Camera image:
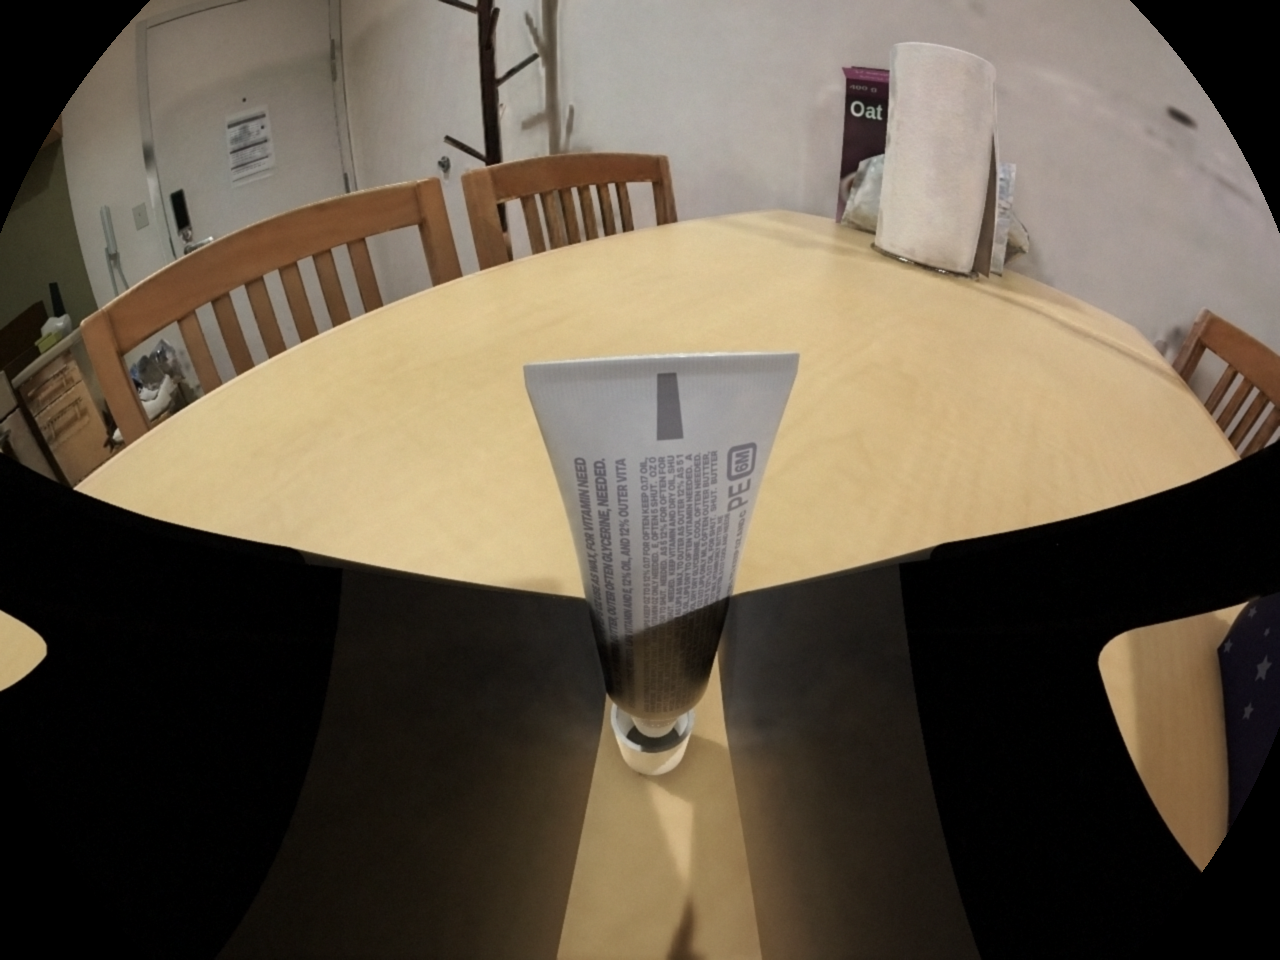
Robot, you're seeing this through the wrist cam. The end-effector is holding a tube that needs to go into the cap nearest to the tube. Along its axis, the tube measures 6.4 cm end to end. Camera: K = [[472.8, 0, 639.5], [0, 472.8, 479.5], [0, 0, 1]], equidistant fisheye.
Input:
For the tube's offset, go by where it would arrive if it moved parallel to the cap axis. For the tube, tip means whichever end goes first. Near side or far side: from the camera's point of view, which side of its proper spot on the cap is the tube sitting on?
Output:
Near side
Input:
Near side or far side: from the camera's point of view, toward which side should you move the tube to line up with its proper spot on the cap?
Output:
Far side
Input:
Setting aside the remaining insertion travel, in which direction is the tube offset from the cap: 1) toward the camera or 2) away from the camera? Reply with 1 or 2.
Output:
1
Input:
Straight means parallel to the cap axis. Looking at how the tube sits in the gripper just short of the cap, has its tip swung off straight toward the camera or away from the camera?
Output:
Its tip has swung 5° toward the camera.
